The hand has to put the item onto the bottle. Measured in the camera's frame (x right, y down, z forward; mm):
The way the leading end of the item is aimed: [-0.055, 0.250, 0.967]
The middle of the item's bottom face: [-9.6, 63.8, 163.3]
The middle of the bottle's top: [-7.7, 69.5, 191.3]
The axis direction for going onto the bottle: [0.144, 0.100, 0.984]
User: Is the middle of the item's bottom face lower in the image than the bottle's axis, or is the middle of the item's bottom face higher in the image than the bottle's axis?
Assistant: higher
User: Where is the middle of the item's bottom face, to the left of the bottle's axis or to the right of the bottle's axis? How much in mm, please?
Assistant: right, 2.2 mm
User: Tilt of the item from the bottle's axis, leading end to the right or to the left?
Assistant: left
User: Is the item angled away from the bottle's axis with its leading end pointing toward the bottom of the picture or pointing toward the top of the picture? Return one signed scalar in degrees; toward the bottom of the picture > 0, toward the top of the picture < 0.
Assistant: +8.7
